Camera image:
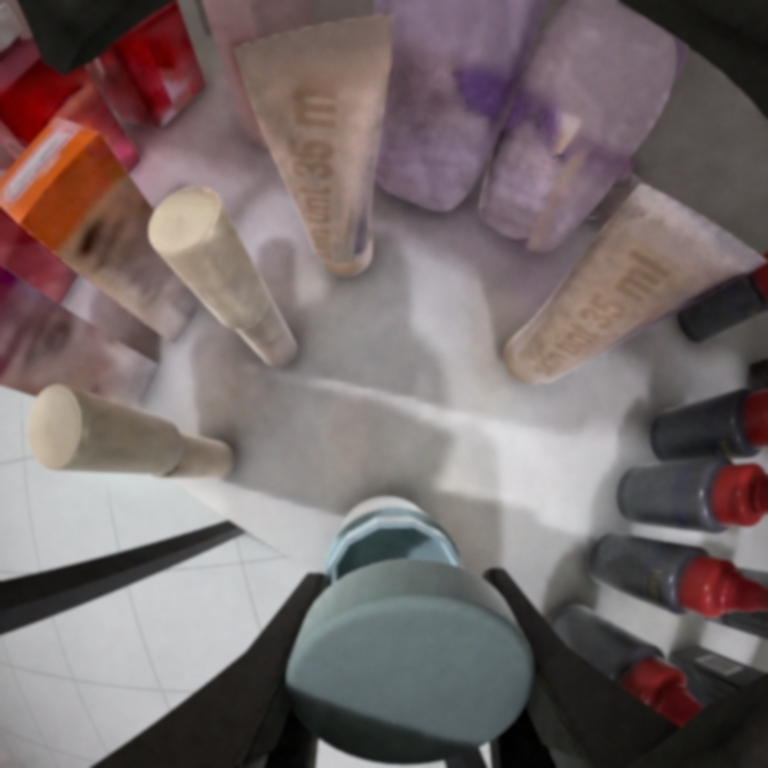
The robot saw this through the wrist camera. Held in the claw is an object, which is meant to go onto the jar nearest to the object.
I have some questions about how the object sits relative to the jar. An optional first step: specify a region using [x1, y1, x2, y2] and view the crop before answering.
[200, 408, 560, 768]
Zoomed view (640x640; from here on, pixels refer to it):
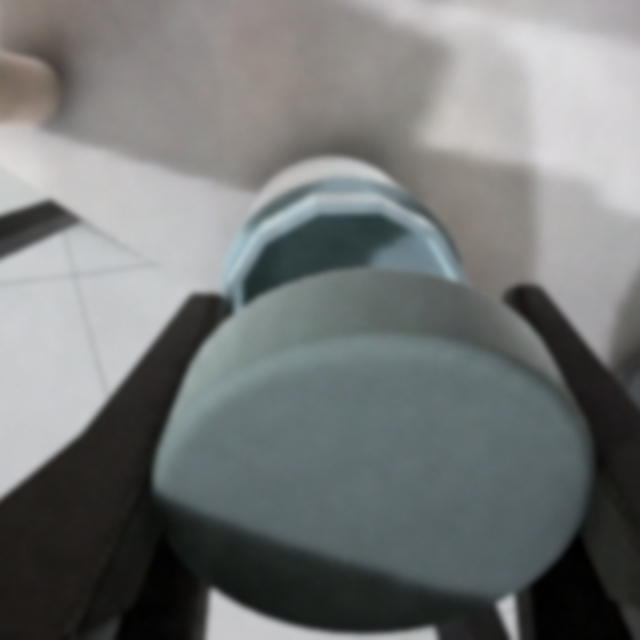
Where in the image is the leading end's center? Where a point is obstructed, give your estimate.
(371, 425)
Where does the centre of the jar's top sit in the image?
(348, 321)
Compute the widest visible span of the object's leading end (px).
374
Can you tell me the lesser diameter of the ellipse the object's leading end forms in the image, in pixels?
282
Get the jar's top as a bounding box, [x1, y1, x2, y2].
[224, 202, 471, 430]
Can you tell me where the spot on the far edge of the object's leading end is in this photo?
(402, 543)
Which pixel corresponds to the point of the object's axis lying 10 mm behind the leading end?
(374, 481)
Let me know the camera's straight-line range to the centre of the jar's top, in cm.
10.4 cm
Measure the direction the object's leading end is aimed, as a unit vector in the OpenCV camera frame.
[0.02, 0.02, 1.00]
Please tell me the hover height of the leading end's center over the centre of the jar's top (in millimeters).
24.2
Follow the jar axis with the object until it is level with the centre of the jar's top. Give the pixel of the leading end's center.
(355, 356)
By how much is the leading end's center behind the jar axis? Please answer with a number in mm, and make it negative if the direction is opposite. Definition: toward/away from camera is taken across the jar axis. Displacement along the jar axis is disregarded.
5.6
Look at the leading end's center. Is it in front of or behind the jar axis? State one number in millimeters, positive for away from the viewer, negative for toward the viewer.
5.6
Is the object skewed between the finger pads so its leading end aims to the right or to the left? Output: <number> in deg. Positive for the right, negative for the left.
-1
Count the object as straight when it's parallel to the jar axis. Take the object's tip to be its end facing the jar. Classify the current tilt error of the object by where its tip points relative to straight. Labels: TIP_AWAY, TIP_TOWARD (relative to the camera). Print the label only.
TIP_TOWARD
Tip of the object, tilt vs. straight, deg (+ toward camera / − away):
11°
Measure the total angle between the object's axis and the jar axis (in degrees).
12
